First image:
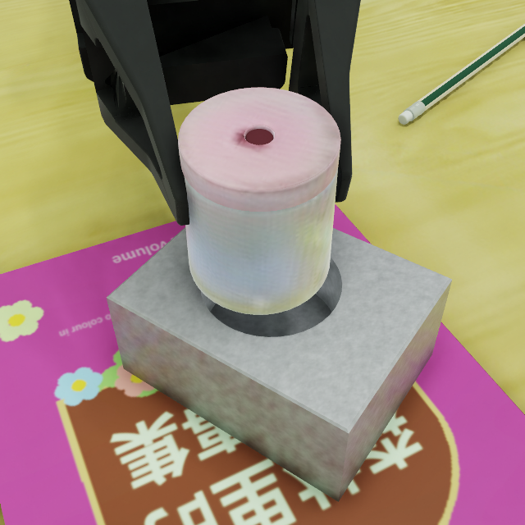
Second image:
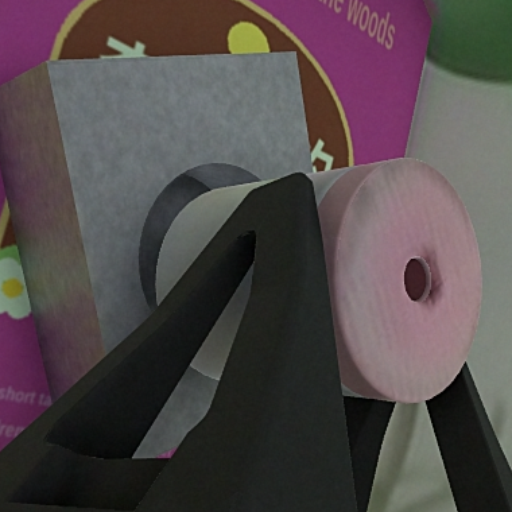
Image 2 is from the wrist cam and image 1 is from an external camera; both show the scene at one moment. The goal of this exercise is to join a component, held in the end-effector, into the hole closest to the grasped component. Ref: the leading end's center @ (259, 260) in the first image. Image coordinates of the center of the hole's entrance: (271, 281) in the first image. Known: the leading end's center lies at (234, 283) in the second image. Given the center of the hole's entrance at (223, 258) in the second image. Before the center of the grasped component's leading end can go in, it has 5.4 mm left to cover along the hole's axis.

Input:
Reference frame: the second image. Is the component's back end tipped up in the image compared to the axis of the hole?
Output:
yes
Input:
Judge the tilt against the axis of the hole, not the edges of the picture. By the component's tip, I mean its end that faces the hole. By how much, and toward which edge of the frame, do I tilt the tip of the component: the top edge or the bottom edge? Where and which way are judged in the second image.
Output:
3.6° toward the top edge
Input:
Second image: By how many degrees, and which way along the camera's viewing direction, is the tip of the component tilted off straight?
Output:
2.3° toward the camera
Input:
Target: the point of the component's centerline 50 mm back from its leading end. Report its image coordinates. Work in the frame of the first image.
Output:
(259, 149)
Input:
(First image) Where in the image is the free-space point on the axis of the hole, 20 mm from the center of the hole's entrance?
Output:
(271, 239)
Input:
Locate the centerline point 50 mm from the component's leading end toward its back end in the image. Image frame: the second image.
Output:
(395, 280)
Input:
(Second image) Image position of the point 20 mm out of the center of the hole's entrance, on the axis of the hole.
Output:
(273, 260)
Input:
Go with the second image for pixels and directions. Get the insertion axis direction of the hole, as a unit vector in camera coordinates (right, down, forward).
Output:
[-0.63, -0.02, 0.78]
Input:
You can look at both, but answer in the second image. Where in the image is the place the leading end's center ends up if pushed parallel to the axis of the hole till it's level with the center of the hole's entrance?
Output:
(221, 282)
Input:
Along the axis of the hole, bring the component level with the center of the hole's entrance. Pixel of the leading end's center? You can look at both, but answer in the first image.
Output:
(259, 271)
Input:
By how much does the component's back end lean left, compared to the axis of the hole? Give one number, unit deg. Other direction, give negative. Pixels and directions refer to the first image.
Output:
-0.6
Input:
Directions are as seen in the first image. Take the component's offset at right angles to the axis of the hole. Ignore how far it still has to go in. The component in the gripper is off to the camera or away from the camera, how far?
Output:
Away from the camera, 4.9 mm.
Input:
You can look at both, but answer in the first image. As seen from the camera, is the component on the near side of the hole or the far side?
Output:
far
